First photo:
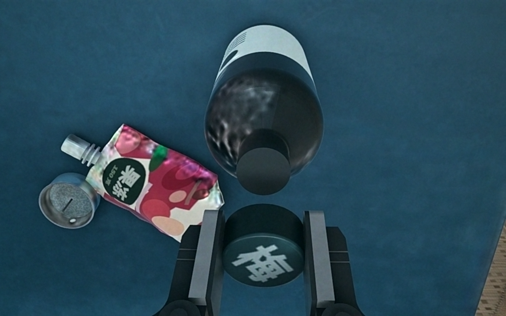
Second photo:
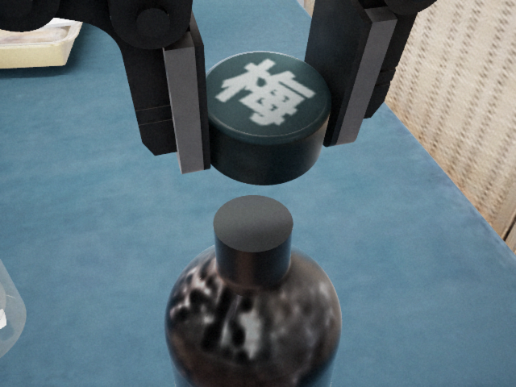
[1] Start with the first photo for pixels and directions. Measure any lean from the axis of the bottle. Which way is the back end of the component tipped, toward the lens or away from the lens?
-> Away from the lens

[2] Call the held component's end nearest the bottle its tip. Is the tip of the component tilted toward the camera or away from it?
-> toward

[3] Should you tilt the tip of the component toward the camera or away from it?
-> away

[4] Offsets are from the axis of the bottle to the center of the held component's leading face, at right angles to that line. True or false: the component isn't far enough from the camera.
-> False

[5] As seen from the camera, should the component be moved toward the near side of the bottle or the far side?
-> near
